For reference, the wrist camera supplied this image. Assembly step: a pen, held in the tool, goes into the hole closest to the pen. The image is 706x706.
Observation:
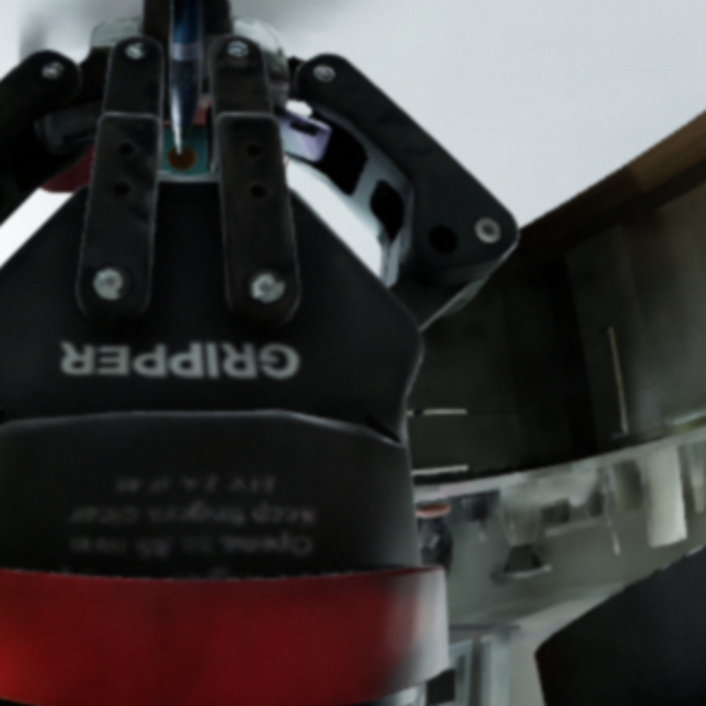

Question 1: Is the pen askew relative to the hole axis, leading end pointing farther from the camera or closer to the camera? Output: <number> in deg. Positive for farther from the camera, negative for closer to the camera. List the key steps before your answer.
If it were straight, the pen would be seen about 31° from end-on
It's seen about 40° from end-on
Its rear end leans 40 - 31 = 9° farther from the camera, so its leading end points closer to the camera
Answer: -9

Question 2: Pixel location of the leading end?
[180, 150]

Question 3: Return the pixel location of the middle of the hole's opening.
[181, 157]

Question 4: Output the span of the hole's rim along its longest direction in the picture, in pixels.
28 px

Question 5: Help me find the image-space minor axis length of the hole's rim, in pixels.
24 px

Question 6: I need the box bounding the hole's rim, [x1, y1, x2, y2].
[167, 145, 195, 169]

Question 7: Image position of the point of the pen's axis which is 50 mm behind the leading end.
[184, 34]

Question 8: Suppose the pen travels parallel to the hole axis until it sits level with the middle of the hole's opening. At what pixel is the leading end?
[179, 157]

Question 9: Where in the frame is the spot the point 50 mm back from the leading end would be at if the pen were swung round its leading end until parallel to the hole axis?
[185, 55]
